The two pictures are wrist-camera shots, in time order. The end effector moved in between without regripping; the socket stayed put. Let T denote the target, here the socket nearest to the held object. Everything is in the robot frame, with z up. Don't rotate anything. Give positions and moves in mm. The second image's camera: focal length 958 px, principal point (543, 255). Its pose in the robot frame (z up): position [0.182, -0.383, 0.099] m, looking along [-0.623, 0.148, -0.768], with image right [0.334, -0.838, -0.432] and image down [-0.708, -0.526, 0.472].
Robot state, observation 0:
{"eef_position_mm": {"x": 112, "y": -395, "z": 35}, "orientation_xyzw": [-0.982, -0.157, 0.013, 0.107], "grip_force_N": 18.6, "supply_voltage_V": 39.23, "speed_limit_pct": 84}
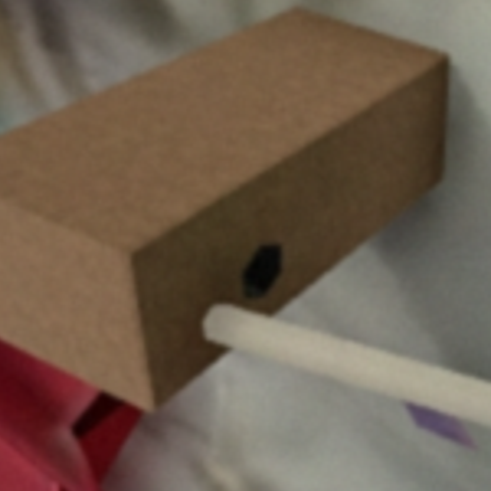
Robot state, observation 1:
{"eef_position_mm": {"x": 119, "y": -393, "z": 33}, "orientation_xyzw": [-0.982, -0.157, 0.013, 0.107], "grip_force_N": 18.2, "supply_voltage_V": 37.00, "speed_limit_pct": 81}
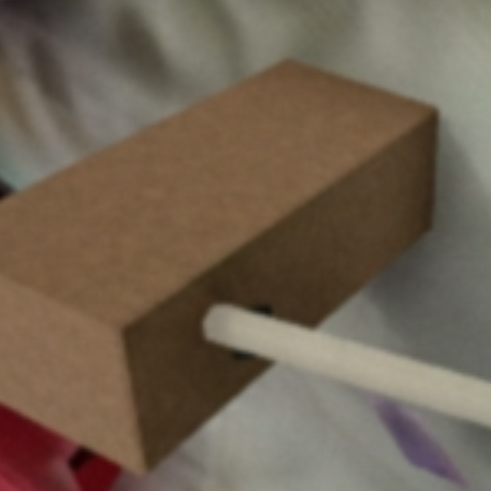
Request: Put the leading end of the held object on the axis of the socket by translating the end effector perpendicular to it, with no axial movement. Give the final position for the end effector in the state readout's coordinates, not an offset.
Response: {"x": 113, "y": -395, "z": 26}
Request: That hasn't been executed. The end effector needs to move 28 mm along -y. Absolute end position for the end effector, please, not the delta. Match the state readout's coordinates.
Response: {"x": 119, "y": -421, "z": 33}
